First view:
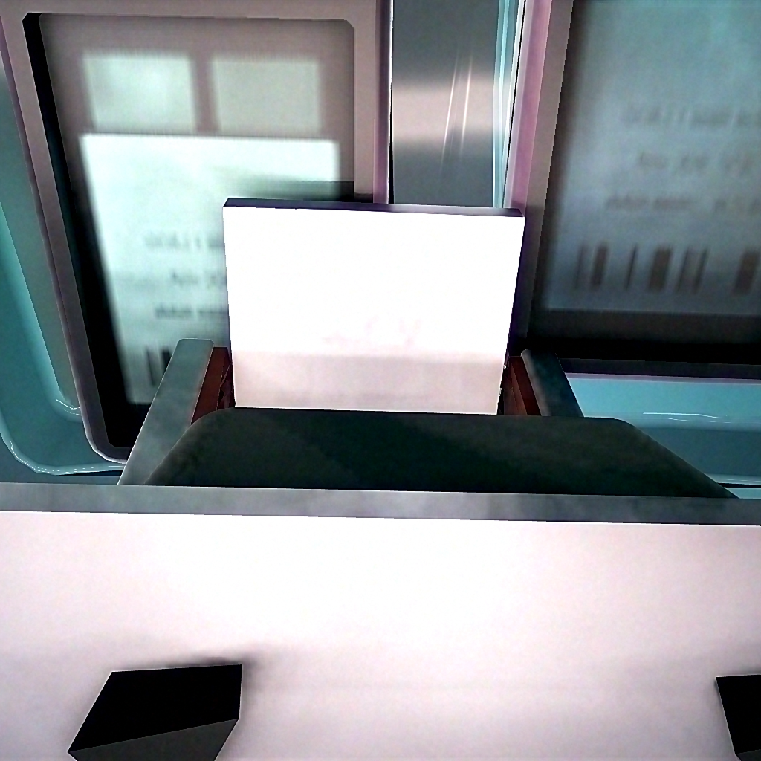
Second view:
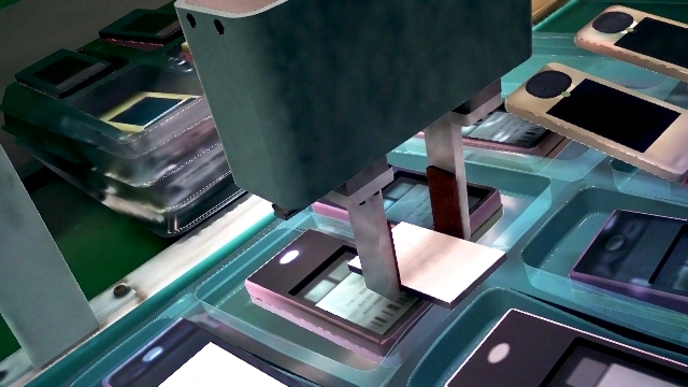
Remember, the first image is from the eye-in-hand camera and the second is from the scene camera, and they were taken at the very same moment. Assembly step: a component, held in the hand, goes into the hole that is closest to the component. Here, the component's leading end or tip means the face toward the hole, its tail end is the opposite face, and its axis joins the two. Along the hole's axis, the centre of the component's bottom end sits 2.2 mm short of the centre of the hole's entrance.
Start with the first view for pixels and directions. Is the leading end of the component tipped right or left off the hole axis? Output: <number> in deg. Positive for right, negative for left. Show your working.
Leading end at [366, 403]
10 mm back along its center line: [366, 437]
If it were straight, that would be at [363, 438]
The difference has a component of 3.0 px right
At about 6.49 px/mm, that's 3.0 / 6.49 = 0.5 mm
Its tail end leans asin(0.5 / 10) = 3° that way, so its leading end points left
Answer: -3

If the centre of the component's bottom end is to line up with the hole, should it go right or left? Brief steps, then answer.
Leading end at [366, 403], hole at [213, 266]
Gap along the axis ≈ 2.2 mm
Pushed straight in, it lands at [366, 397]
Its miss has a component of 184.1 px right
Scale that way ≈ 6.31 px/mm
Offset = 184.1 / 6.31 = 29.2 mm
Answer: Left

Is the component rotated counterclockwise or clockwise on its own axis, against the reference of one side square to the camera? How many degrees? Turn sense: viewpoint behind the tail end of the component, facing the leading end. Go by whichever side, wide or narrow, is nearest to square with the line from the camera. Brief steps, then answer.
Across its leading end, its midline runs from [239, 400] to [491, 407]
Square to the camera, that would run from [239, 405] to [492, 402]
So it's rolled about 3° clockwise
Answer: 3° clockwise

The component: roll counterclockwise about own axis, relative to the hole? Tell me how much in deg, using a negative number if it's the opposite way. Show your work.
Across its leading end, its midline runs from [239, 400] to [491, 407]
Matched to the hole, that would run from [239, 403] to [492, 404]
So it's rolled about 1° clockwise
Answer: -1

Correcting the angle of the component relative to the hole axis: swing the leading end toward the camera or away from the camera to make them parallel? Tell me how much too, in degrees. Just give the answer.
2° toward

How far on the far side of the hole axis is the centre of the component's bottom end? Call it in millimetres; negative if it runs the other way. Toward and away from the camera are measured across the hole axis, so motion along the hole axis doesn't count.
14.5
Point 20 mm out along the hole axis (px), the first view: [177, 323]
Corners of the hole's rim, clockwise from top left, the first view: [18, 8], [358, 17], [355, 456], [107, 447]
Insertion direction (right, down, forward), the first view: [0.03, -0.50, 0.86]
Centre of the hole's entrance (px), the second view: [362, 286]
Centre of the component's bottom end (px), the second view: [425, 265]
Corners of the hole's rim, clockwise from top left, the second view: [286, 293], [344, 243], [444, 278], [384, 337]
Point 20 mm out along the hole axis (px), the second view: [350, 254]
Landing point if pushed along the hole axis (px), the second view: [426, 269]
